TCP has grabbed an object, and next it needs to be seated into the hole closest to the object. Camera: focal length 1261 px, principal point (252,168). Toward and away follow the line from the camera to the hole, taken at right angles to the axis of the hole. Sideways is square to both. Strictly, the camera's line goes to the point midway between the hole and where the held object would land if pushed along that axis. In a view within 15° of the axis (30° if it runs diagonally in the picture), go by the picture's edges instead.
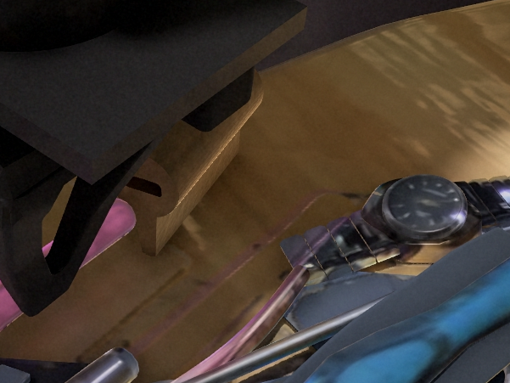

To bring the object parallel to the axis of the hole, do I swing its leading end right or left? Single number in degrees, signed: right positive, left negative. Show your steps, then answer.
Leading end at (130,207)
30 mm back along its center line: (54,262)
If it were straight, that would be at (72,274)
The difference has a component of 21.8 px left
At about 3.81 px/mm, that's 21.8 / 3.81 = 5.7 mm
Its rear end leans asin(5.7 / 30) = 11° that way, so its leading end points right
Answer: -11

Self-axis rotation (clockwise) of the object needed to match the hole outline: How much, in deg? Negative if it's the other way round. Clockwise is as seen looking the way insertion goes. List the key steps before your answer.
Across its leading end, its midline runs from (121,197) to (138,217)
Matched to the hole, that would run from (119,202) to (140,212)
So it's rolled about 34° clockwise
Answer: -34

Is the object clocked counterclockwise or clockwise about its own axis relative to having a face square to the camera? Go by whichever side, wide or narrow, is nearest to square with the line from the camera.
counterclockwise

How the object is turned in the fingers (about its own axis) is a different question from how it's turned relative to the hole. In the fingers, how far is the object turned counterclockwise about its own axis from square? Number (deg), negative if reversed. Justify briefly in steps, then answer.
Across its leading end, its midline runs from (121,197) to (138,217)
Square in the fingers, that would run from (119,200) to (140,214)
So it's rolled about 25° clockwise
Answer: -25
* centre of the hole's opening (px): (141,185)
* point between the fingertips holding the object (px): (22,291)
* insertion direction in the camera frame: [0.44, -0.57, 0.70]
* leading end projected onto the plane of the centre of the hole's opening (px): (147,187)
